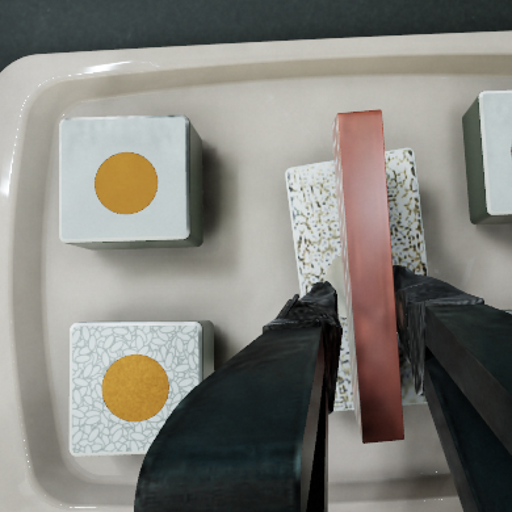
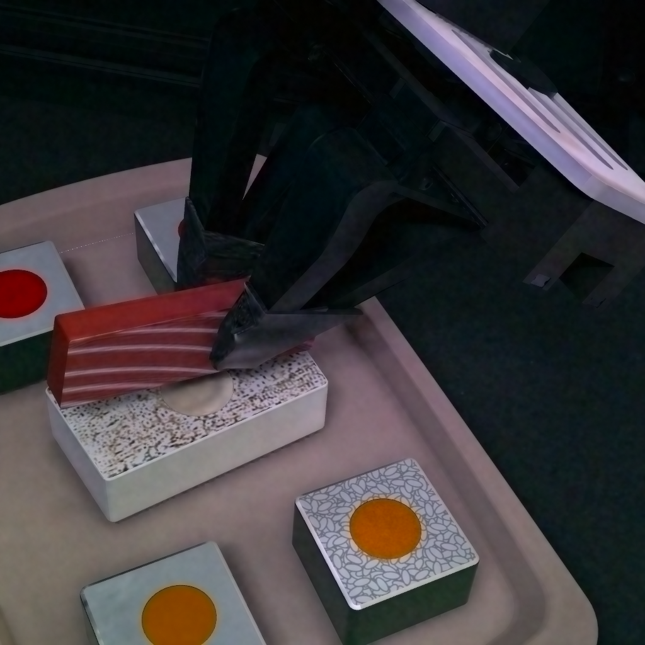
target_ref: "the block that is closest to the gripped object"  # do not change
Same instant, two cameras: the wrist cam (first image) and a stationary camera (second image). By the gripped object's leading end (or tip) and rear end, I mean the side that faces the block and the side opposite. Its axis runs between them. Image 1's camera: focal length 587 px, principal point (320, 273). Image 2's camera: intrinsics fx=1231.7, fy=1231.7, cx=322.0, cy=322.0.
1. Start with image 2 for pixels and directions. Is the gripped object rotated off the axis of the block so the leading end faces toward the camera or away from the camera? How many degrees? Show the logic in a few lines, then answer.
Leading end at (185, 367)
20 mm back along its center line: (196, 313)
If it were straight, that would be at (183, 317)
The difference has a component of 4.2 px away from the camera
At about 2.79 px/mm, that's 4.2 / 2.79 = 1.5 mm
Its rear end leans asin(1.5 / 20) = 4° that way, so its leading end points toward the camera
Answer: toward, 4 degrees

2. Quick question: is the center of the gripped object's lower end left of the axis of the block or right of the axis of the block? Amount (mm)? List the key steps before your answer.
Leading end at (185, 367), block at (190, 385)
Gap along the axis ≈ 10.3 mm
Pushed straight on, it lands at (186, 391)
Its miss has a component of 4.8 px left
Scale that way ≈ 3.6 px/mm
Offset = 4.8 / 3.6 = 1.3 mm
Answer: left, 1.3 mm

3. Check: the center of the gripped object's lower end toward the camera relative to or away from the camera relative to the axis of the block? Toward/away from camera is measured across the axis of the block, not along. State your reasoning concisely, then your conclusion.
Leading end at (185, 367), block at (190, 385)
Gap along the axis ≈ 10.3 mm
Pushed straight on, it lands at (186, 391)
Its miss has a component of 5.7 px toward the camera
Scale that way ≈ 2.75 px/mm
Offset = 5.7 / 2.75 = 2.1 mm
Answer: toward

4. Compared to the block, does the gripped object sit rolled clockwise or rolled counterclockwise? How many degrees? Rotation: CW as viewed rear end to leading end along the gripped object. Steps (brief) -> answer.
Across its leading end, its midline runs from (53, 397) to (303, 340)
Matched to the block, that would run from (53, 399) to (302, 338)
So it's rolled about 1° clockwise
Answer: clockwise, 1 degree

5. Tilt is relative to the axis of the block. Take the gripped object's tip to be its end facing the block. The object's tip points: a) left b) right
a
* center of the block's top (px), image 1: (363, 279)
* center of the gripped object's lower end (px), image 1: (360, 270)
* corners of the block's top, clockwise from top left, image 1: (283, 160), (415, 147), (444, 400), (309, 414)
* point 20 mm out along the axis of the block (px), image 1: (370, 275)
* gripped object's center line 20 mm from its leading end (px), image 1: (369, 281)
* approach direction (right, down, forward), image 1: [-0.02, 0.06, 1.00]
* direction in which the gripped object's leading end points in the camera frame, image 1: [-0.03, -0.13, 0.99]
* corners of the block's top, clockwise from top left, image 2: (44, 384), (270, 300), (334, 386), (98, 483)
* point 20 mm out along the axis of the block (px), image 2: (189, 337)
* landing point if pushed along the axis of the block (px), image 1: (357, 272)
